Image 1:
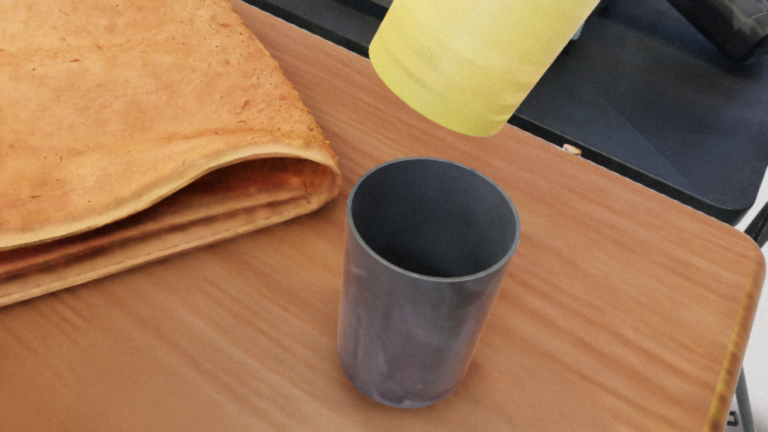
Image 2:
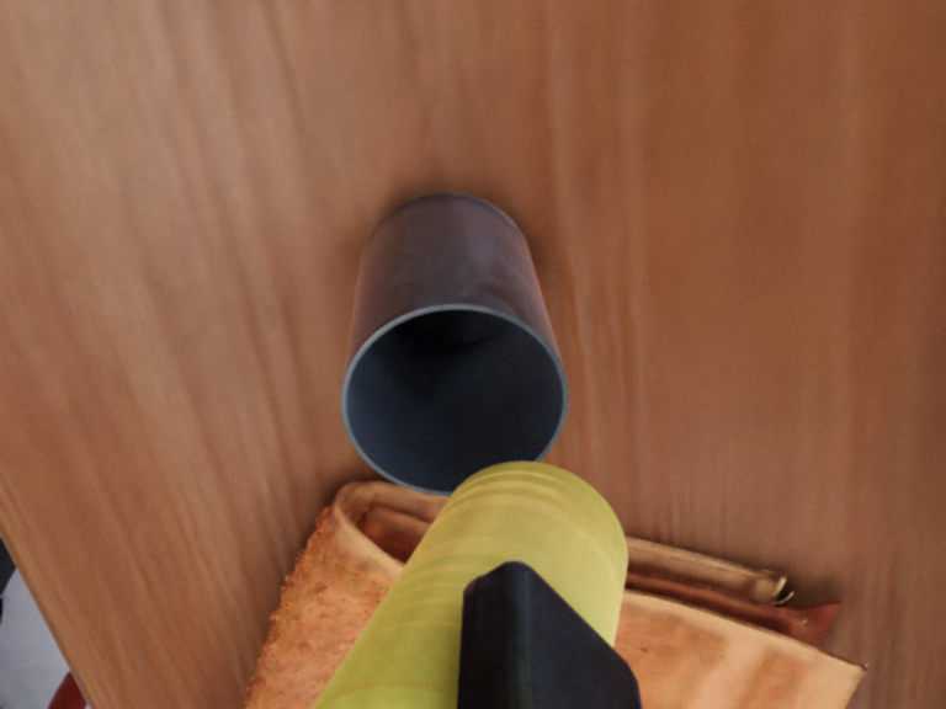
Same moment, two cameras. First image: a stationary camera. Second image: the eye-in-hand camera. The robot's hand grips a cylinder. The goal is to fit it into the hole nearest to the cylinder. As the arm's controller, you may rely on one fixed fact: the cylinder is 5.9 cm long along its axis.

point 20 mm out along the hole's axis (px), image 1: [448, 149]
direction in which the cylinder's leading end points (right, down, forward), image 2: [0.24, -0.26, 0.93]
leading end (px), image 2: [530, 550]

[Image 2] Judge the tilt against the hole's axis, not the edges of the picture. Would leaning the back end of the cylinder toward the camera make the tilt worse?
Yes

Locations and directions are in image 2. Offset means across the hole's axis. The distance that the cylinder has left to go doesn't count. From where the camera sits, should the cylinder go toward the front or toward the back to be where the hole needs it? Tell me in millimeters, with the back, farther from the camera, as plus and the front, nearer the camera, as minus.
-1.1 mm

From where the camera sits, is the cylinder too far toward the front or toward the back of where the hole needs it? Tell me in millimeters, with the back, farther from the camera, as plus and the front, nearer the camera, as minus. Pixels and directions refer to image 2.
+1.1 mm
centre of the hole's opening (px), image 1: [434, 212]
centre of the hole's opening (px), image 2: [455, 406]

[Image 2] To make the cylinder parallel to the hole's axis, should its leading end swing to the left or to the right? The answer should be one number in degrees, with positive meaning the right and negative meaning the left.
-16

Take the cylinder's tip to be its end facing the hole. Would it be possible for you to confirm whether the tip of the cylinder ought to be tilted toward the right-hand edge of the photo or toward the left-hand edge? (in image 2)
It ought to be tilted toward the left-hand edge.
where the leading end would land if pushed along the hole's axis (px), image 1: [408, 231]
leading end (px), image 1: [436, 85]

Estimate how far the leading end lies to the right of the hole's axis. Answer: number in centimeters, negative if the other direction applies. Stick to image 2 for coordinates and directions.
+0.99

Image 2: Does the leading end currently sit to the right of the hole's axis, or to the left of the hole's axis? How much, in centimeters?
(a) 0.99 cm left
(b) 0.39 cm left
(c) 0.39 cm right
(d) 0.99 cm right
d
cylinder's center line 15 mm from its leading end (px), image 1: [481, 17]
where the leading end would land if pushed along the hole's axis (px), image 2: [506, 404]

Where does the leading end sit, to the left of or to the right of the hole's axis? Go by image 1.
left

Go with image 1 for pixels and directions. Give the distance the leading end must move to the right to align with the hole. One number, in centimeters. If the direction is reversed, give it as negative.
+0.52
